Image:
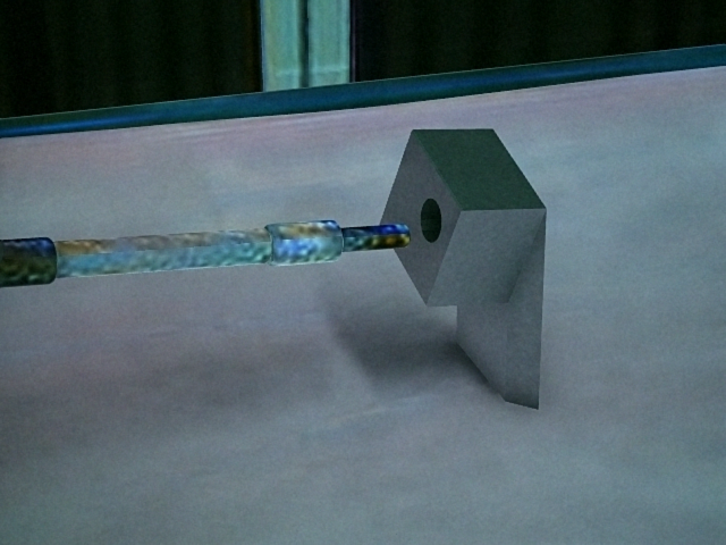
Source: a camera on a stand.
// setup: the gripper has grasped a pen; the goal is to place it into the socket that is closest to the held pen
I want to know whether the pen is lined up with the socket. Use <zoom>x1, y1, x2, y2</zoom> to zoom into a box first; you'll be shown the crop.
<zoom>280, 100, 480, 300</zoom>
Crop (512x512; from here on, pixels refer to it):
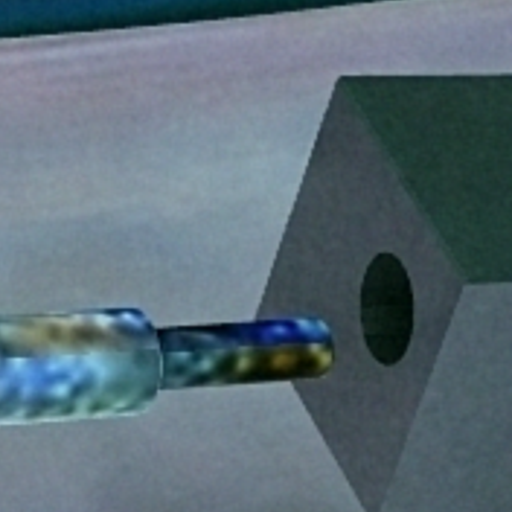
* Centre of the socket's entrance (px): [386, 308]
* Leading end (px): [324, 347]
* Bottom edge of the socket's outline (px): [388, 366]
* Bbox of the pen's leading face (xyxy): [310, 316, 338, 378]
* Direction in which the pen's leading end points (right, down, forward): [0.90, -0.07, 0.43]
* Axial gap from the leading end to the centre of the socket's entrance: 7.8 mm
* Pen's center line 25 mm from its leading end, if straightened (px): [88, 356]
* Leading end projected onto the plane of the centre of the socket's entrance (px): [395, 345]
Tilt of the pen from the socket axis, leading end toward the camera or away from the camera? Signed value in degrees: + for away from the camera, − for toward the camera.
-1
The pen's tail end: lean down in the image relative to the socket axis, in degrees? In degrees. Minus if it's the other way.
2
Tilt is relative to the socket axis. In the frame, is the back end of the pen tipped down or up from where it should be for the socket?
down
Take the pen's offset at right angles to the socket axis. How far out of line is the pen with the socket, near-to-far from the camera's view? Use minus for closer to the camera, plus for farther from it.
-1.6 mm
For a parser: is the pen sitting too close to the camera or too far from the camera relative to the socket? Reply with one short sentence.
It is too close to the camera.
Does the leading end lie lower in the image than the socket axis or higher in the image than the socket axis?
Lower
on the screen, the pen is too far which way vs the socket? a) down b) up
a
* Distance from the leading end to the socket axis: 3.9 mm
